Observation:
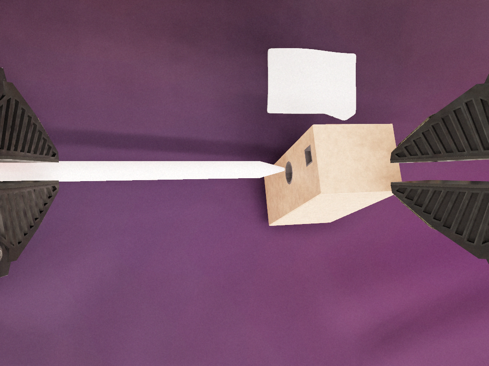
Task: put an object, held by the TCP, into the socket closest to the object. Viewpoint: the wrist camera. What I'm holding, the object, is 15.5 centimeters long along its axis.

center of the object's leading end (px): [284, 169]
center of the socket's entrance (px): [288, 172]
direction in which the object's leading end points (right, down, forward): [0.89, -0.02, 0.46]
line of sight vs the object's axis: 58 degrees
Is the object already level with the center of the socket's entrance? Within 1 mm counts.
yes
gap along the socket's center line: 0.3 mm
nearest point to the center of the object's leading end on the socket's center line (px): [288, 172]
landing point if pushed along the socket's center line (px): [284, 169]
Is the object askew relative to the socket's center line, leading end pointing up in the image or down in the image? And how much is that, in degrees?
1 degree down
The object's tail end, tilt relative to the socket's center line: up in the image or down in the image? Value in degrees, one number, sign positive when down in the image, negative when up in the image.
-1
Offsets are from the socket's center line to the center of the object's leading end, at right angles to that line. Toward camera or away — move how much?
6.4 mm toward the camera.
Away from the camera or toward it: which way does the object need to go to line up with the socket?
toward
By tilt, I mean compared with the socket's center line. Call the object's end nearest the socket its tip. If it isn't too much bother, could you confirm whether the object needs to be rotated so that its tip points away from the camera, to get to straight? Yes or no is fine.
No
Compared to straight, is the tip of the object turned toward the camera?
No
